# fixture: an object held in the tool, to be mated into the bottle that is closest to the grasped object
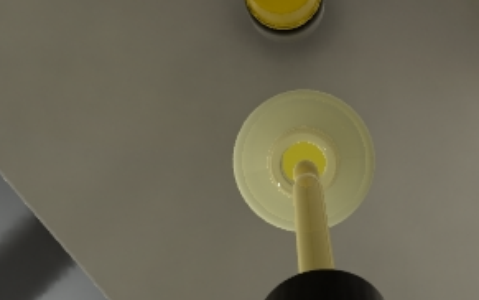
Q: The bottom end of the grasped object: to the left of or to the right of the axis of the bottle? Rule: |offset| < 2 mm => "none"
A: none
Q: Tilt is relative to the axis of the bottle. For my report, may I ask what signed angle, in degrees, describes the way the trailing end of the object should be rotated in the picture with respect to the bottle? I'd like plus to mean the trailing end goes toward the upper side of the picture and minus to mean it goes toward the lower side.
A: +24°
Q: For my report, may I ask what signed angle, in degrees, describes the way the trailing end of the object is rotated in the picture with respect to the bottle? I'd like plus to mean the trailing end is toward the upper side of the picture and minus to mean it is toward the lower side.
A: -24°
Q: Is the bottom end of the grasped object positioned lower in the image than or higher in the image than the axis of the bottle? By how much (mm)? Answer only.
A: Lower, 0.2 mm
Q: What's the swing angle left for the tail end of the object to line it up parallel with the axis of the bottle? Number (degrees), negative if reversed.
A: 3
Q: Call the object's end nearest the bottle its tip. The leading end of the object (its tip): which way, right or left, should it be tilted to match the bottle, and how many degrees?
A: Right, 3°
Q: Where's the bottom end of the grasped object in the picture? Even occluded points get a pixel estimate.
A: [305, 167]
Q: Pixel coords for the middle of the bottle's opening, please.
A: [303, 164]
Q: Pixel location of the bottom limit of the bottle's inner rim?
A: [303, 187]
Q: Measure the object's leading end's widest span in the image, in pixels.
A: 24 px
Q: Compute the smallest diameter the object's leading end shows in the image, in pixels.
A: 21 px
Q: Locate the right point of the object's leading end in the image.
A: [317, 167]
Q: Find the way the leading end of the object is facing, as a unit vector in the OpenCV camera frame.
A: [-0.06, -0.36, 0.93]
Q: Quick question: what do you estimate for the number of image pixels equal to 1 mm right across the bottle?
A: 4.0
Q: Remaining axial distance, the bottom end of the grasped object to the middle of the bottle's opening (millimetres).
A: Unclear from nearly end-on: about 3 to 27 mm. A side view would help.
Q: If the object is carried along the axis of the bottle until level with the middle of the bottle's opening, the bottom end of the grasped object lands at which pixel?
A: [305, 165]
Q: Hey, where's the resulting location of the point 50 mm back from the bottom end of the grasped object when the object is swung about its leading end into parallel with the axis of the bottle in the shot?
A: [303, 179]
